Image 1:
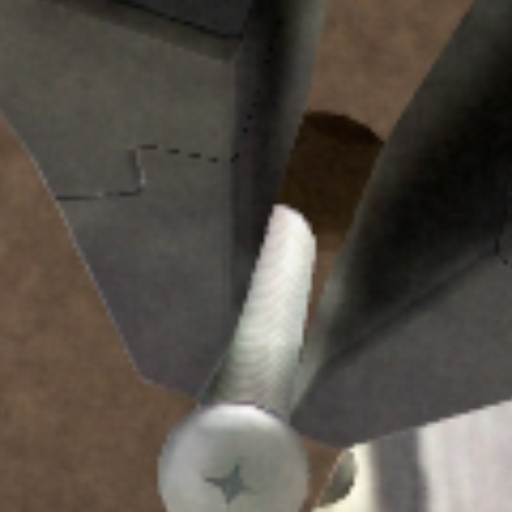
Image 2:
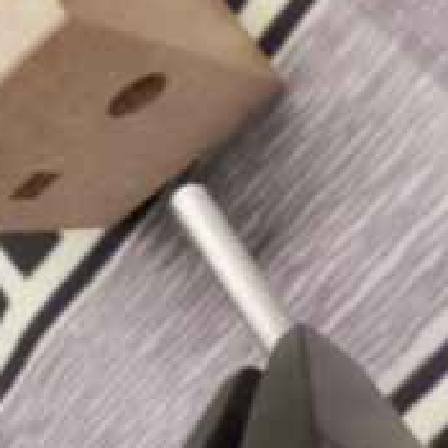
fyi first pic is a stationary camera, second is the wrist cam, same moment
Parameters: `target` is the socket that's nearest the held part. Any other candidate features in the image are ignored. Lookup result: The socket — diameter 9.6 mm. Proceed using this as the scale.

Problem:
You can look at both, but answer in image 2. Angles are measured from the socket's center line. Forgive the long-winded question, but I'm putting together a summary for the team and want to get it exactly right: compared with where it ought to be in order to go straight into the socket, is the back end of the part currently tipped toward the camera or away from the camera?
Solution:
Toward
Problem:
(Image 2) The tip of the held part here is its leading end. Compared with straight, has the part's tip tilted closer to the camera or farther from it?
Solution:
Farther from the camera.
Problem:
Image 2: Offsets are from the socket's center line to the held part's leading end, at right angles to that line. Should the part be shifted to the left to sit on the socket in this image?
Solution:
No
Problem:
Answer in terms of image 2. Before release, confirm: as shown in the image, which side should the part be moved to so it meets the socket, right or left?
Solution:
Right
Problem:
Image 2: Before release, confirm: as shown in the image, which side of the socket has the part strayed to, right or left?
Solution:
Left
